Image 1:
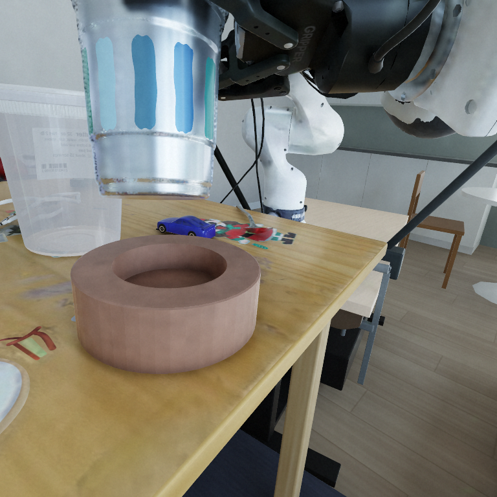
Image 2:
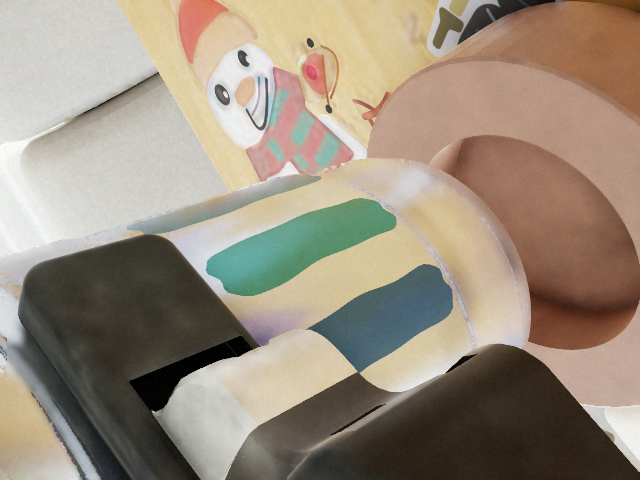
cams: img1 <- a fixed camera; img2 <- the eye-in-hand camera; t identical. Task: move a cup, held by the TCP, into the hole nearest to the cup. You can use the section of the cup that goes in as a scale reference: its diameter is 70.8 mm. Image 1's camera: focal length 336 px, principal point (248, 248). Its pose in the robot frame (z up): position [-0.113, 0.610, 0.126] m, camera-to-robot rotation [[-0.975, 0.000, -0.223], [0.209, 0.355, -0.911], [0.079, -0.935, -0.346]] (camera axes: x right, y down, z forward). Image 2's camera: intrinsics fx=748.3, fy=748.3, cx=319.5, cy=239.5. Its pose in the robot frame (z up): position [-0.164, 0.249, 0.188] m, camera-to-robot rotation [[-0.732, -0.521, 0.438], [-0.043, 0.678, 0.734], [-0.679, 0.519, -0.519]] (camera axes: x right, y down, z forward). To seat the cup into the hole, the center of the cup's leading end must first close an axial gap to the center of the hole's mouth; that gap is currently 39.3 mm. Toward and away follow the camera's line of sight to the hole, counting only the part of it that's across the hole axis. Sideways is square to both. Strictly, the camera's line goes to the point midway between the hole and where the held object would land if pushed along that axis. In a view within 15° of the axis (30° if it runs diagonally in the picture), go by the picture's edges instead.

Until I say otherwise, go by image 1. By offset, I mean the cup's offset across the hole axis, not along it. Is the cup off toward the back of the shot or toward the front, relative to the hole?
Toward the back
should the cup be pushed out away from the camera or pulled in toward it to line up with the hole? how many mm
pulled in toward the camera, 10.7 mm
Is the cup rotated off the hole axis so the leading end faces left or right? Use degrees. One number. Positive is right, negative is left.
0.7
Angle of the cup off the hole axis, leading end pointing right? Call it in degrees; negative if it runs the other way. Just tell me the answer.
0.7
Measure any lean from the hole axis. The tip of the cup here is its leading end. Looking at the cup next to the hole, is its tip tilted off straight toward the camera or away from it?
Its tip is tilted off toward the camera.
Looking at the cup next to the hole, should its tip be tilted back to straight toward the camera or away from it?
Its tip should be tilted back away from the camera.
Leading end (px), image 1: (156, 198)
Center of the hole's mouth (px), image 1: (171, 262)
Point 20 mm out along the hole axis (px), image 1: (171, 232)
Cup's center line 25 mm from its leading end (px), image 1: (155, 157)
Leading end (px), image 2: (414, 282)
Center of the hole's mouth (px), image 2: (518, 248)
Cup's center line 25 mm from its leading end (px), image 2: (352, 320)
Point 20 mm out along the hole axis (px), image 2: (478, 286)
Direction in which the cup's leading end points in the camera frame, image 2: [0.66, -0.32, 0.68]
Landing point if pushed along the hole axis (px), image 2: (499, 206)
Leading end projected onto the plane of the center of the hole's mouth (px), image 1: (157, 256)
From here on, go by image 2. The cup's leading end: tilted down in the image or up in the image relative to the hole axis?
Down
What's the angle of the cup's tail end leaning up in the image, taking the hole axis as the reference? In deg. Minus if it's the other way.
6.1
